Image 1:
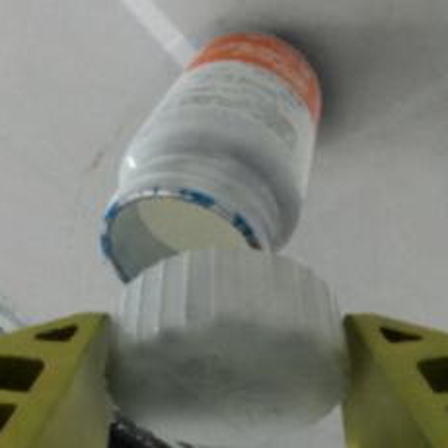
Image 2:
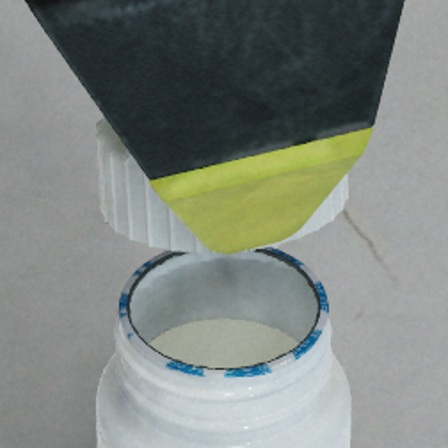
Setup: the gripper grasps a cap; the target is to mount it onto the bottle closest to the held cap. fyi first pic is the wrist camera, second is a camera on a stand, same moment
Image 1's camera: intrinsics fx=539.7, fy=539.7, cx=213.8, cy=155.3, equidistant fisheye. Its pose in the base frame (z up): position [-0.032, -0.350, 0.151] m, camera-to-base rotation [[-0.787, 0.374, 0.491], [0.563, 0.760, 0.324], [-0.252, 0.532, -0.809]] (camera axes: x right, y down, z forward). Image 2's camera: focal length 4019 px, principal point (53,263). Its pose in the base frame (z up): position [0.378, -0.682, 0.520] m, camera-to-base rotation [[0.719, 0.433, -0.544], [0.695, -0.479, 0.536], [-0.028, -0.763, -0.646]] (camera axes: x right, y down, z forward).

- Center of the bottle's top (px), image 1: (180,260)
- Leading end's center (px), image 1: (226,327)
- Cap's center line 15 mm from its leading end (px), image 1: (228,395)
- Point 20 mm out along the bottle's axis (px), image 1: (147,335)
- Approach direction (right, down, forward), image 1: [0.25, -0.53, 0.81]
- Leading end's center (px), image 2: (224,200)
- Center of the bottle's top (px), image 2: (223,304)
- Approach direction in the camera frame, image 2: [0.03, 0.76, 0.65]
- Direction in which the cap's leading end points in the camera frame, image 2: [0.08, 0.90, 0.43]
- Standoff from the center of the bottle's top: 12.2 mm
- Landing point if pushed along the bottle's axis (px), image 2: (224,255)
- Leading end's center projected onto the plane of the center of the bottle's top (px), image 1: (240,281)
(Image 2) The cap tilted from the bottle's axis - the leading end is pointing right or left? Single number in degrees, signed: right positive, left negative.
3
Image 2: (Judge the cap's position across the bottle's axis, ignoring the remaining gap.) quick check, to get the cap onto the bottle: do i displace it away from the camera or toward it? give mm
toward the camera, 12.9 mm
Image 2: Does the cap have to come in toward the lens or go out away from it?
in
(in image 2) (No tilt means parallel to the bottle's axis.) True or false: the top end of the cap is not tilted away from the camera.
False
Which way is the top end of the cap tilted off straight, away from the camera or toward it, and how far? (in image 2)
Away from the camera, 14 degrees
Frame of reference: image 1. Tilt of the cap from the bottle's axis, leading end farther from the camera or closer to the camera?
Farther
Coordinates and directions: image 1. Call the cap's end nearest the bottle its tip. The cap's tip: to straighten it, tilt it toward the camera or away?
Toward, by 4°.
